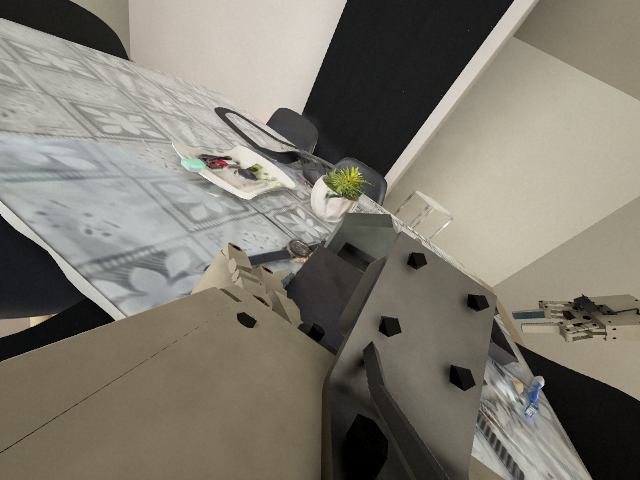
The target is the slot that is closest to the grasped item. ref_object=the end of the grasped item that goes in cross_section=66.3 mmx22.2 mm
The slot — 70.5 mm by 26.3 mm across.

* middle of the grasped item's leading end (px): [338, 266]
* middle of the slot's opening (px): [363, 262]
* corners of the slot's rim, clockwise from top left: [346, 241], [392, 269], [380, 281], [336, 255]
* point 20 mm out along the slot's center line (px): [363, 271]
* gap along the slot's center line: 27.4 mm
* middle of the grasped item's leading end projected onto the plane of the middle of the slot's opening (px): [340, 253]
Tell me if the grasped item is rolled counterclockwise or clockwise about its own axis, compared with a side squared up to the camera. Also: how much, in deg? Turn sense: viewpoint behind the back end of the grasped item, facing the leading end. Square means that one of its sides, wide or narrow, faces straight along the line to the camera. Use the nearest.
clockwise, 12°
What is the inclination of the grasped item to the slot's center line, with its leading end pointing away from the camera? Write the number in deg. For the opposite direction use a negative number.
12
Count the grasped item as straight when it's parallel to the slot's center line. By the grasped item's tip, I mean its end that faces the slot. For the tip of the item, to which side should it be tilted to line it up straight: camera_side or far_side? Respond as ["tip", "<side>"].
["tip", "camera_side"]
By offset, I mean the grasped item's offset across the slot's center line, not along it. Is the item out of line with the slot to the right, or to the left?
left
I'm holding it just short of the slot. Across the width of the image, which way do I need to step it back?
To the right.
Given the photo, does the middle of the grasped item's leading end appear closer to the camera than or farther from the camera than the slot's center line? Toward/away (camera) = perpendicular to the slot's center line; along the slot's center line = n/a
closer
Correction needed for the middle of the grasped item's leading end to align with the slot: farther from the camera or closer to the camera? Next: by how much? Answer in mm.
farther, 8.3 mm
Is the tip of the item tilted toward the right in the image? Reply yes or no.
yes
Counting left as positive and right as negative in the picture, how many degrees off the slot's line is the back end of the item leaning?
3°
